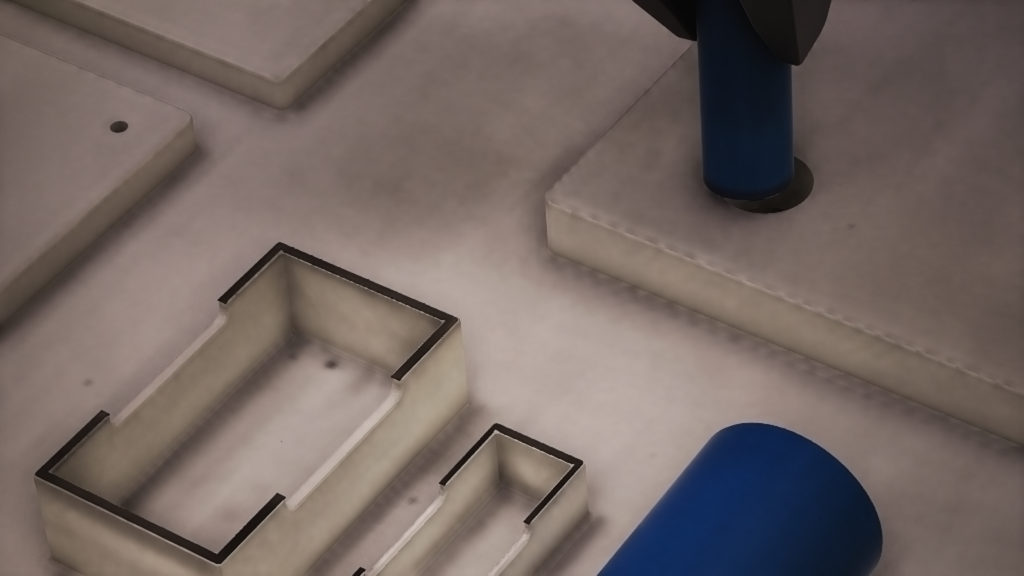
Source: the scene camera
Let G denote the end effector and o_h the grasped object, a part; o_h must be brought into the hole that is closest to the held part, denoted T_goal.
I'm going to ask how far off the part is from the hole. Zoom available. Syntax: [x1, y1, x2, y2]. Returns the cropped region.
[600, 0, 910, 310]
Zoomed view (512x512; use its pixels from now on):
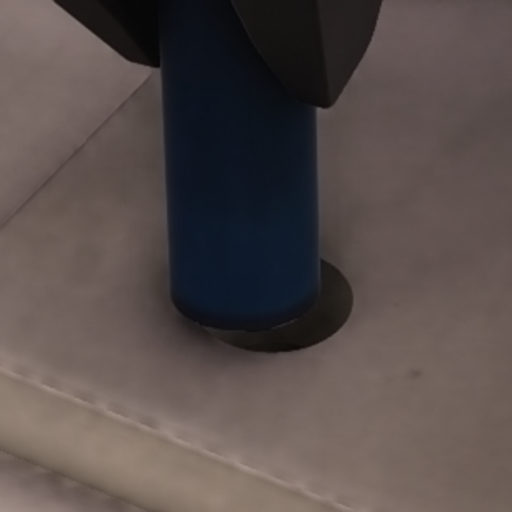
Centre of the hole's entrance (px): (273, 299)
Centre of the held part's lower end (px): (245, 293)
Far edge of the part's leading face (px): (245, 253)
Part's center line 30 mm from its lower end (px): (237, 48)
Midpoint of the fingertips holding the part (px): (235, 59)
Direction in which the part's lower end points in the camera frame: [0.07, 0.82, 0.56]
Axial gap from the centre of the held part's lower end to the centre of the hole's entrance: 2.1 mm
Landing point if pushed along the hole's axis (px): (245, 308)
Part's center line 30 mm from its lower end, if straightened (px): (241, 72)
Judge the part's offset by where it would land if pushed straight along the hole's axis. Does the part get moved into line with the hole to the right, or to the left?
right
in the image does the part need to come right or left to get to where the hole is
right
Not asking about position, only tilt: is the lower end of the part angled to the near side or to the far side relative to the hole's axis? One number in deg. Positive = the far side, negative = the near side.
-8
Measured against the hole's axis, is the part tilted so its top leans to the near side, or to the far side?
Far side
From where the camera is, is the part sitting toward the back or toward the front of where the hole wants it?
front
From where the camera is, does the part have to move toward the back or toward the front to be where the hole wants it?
back
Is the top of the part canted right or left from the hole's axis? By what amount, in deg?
Left, 1°
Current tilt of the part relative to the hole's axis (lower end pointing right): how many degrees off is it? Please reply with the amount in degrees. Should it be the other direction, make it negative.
1
